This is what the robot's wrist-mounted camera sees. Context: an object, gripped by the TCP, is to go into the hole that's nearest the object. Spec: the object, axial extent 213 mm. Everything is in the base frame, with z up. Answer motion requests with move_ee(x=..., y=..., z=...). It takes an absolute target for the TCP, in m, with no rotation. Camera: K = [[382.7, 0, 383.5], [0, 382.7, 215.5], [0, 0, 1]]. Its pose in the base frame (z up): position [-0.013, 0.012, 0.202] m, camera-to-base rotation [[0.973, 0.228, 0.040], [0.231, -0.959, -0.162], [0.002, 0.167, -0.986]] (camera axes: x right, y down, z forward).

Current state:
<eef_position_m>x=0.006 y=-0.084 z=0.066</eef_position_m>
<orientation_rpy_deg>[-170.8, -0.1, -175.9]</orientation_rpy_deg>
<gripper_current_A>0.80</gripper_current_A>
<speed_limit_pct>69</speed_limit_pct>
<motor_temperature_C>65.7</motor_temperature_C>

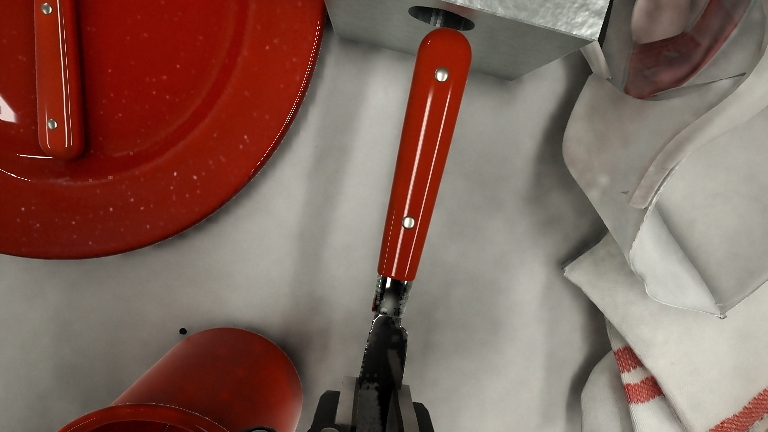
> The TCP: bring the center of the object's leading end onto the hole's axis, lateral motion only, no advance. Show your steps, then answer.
Now at x=0.006 y=-0.084 z=0.066
Move by x=-0.004 y=0.000 z=0.000
x: 0.006 - 0.004 = 0.002
y: -0.084 + 0.000 = -0.084
z: 0.066 + 0.000 = 0.066
So: move_ee(x=0.002, y=-0.084, z=0.066)
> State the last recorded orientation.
[-170.8, -0.1, -175.9]
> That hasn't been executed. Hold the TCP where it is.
move_ee(x=0.006, y=-0.084, z=0.066)
